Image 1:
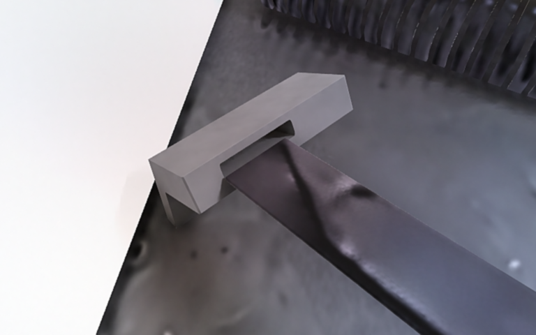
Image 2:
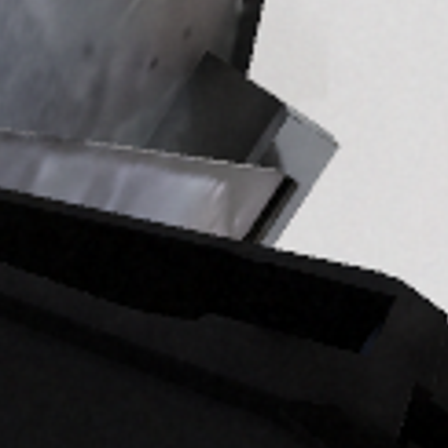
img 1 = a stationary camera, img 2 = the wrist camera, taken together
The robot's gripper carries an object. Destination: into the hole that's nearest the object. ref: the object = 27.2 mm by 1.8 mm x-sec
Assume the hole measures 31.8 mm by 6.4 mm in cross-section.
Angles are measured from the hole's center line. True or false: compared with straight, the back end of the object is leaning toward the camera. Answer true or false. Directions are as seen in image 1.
false
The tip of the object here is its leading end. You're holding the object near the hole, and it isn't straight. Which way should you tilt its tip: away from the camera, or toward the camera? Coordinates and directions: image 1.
away
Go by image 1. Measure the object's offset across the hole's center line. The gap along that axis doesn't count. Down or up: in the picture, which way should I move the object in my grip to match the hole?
up
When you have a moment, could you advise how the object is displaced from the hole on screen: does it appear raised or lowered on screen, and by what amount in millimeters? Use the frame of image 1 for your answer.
Lowered, 3.3 mm
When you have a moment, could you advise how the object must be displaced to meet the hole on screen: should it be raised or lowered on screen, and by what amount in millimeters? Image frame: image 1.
Raised, 3.3 mm
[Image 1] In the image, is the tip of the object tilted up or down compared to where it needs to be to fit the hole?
up
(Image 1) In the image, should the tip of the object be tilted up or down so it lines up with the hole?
down
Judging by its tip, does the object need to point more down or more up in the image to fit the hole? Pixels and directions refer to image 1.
down
